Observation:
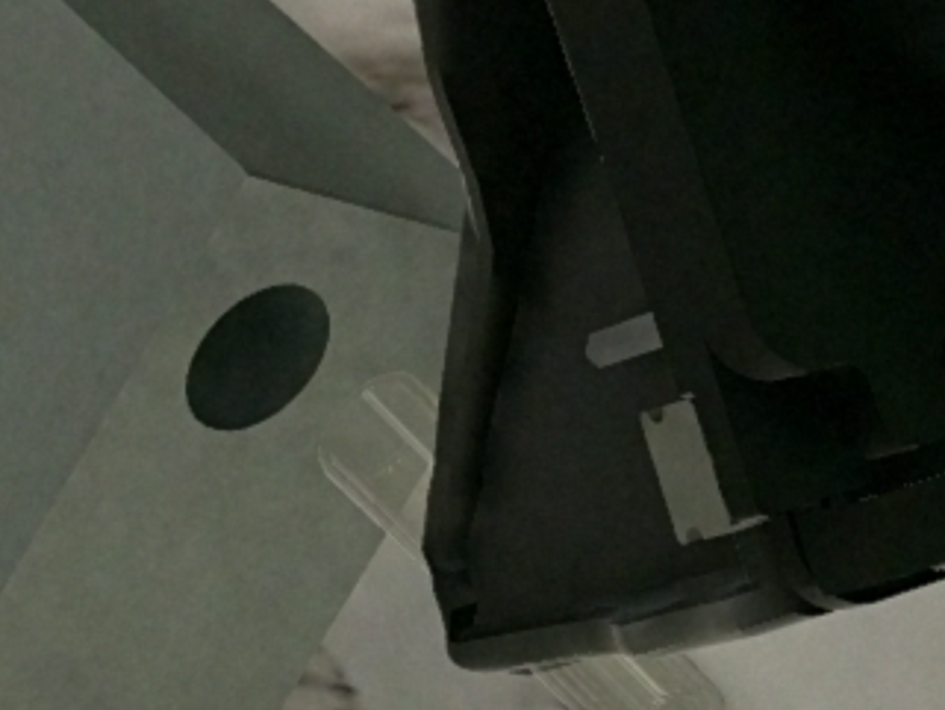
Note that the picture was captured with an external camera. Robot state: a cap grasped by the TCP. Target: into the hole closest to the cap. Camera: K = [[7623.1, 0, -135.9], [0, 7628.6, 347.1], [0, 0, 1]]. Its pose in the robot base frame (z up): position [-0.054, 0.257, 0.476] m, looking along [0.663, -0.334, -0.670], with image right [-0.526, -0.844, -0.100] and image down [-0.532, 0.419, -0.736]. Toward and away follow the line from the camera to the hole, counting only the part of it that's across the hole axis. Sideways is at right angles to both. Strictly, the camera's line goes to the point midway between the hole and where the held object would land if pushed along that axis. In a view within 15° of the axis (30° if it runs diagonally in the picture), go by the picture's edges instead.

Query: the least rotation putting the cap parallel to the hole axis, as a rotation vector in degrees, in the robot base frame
[0, 1, 1]
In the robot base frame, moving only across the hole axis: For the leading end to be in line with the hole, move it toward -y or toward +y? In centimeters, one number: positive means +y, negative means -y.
0.45
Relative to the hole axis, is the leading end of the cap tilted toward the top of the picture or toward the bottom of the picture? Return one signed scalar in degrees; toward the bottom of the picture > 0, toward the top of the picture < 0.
-1
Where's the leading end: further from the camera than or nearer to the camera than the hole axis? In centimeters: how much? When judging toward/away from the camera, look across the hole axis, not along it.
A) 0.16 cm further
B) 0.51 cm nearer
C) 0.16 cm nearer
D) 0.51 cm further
D
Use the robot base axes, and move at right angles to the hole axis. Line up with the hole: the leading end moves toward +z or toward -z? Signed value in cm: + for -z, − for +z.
-0.33
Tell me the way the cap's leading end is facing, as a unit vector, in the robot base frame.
[1.00, -0.01, 0.02]
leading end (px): (373, 426)
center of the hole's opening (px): (257, 358)
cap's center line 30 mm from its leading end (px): (595, 648)
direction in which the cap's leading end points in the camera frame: [-0.52, -0.55, 0.65]
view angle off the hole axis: 51°
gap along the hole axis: 0.91 cm
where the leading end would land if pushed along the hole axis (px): (308, 364)
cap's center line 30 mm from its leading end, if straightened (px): (599, 639)
